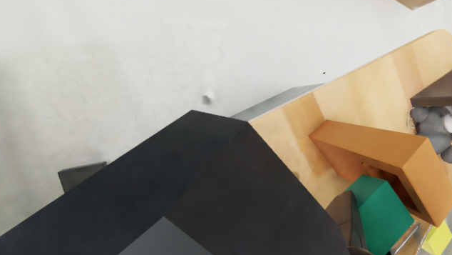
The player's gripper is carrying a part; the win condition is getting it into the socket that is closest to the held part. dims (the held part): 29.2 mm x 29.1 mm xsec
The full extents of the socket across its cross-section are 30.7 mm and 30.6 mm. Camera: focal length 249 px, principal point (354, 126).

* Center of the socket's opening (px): (389, 186)
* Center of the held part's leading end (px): (387, 195)
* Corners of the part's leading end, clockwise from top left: (362, 173), (387, 180), (415, 221), (387, 208)
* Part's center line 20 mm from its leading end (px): (362, 220)
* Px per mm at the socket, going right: 1.8
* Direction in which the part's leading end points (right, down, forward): [0.72, -0.59, 0.36]
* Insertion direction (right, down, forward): [0.67, -0.64, 0.37]
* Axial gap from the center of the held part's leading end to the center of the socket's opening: 3 mm
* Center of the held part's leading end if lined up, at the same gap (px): (386, 190)
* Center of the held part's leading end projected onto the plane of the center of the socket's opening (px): (390, 191)
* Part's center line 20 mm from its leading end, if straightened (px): (364, 222)
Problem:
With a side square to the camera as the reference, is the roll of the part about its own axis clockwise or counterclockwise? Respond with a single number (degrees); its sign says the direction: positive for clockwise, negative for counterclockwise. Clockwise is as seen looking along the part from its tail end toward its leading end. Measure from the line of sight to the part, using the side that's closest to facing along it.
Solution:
30
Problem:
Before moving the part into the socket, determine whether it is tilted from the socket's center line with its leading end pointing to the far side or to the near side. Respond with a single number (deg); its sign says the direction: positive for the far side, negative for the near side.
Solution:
1
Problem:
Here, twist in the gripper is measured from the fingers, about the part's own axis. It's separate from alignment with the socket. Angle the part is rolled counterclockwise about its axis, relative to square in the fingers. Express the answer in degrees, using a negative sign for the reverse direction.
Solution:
10
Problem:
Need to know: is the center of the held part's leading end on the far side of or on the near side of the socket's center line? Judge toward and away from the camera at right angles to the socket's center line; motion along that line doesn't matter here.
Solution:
Far side
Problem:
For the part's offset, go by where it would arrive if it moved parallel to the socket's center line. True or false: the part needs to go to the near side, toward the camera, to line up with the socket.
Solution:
True
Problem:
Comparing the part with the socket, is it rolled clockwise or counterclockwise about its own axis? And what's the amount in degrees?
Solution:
Counterclockwise, 13°
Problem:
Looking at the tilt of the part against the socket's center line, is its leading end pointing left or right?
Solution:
Right
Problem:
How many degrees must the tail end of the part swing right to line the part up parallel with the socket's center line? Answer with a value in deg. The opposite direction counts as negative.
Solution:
4
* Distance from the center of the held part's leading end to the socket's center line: 7 mm
